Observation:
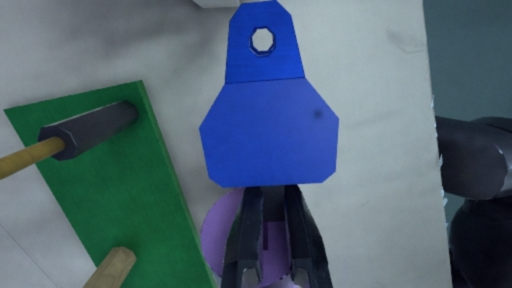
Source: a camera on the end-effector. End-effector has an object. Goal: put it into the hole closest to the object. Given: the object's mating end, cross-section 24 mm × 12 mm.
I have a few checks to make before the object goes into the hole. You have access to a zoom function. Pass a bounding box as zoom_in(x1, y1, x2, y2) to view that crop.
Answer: zoom_in(180, 48, 420, 288)
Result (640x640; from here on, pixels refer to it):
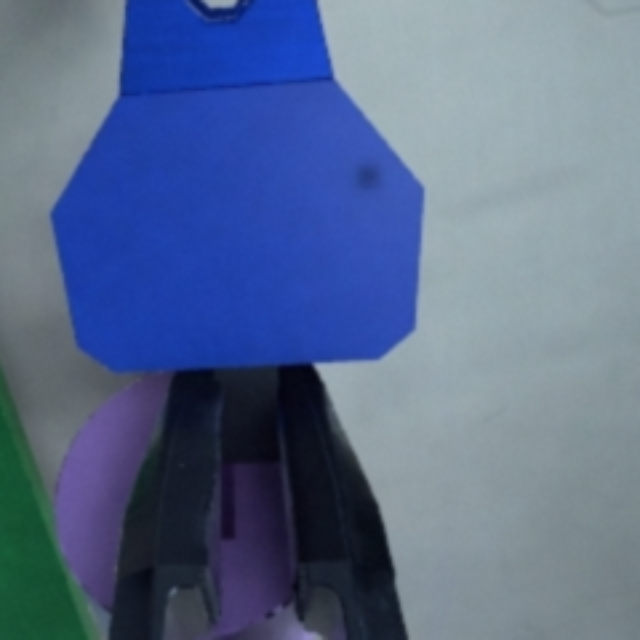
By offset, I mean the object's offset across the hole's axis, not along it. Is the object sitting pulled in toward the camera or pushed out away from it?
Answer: Pushed out away from the camera, 6.9 mm.
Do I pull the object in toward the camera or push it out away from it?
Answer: Pull it in toward the camera, 6.9 mm.
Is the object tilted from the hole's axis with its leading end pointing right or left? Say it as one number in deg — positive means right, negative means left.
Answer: -1
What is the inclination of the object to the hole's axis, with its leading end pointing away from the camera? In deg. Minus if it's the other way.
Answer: -16
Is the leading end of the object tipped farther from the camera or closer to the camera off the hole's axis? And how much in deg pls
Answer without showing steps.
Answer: Closer, 16°
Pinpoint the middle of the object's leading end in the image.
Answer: [250, 423]
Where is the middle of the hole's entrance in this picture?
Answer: [197, 476]
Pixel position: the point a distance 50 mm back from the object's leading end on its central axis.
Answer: [235, 207]
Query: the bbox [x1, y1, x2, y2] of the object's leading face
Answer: [221, 388, 282, 465]
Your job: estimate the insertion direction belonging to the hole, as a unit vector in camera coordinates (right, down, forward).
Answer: [0.09, 0.75, 0.66]
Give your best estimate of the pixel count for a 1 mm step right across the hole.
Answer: 4.7
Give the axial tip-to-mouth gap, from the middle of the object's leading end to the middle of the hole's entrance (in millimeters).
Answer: 6.8 mm
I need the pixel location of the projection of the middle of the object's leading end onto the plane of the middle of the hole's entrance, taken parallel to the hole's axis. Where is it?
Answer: [251, 441]
